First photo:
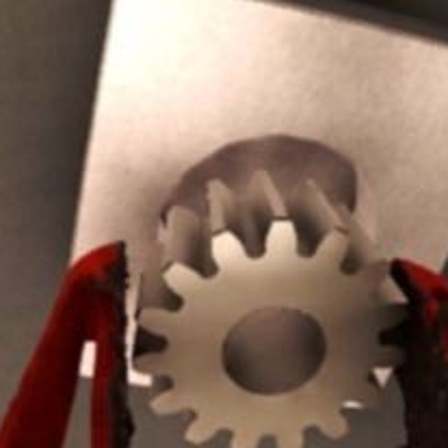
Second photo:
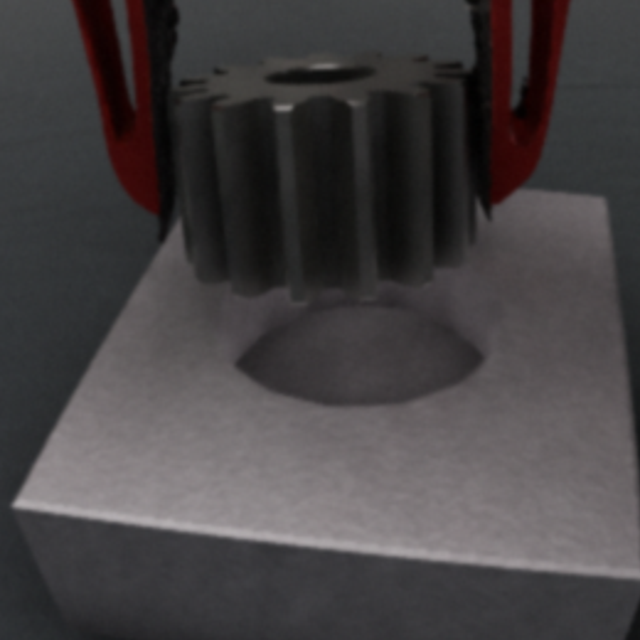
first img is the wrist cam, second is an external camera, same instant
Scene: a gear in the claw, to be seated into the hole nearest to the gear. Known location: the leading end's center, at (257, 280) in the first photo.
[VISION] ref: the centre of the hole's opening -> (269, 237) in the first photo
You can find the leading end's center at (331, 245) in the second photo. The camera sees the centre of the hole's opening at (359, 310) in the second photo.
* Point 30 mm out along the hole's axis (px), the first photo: (294, 334)
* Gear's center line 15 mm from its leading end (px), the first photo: (266, 319)
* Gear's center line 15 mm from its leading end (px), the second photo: (325, 147)
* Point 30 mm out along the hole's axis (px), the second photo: (356, 136)
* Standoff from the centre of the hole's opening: 12.9 mm
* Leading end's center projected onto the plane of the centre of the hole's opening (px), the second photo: (333, 315)
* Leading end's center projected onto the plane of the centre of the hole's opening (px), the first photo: (249, 243)
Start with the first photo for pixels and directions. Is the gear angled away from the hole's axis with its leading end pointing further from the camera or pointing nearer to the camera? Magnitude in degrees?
11 degrees further
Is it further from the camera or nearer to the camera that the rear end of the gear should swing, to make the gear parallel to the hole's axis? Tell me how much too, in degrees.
11 degrees further
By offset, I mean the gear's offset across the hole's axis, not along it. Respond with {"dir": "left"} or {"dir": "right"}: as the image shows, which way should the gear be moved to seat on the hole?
{"dir": "right"}
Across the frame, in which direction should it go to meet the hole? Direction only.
right
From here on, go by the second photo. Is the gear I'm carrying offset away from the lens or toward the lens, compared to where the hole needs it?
It's offset toward the lens.
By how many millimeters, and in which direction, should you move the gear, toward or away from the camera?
1.3 mm away from the camera
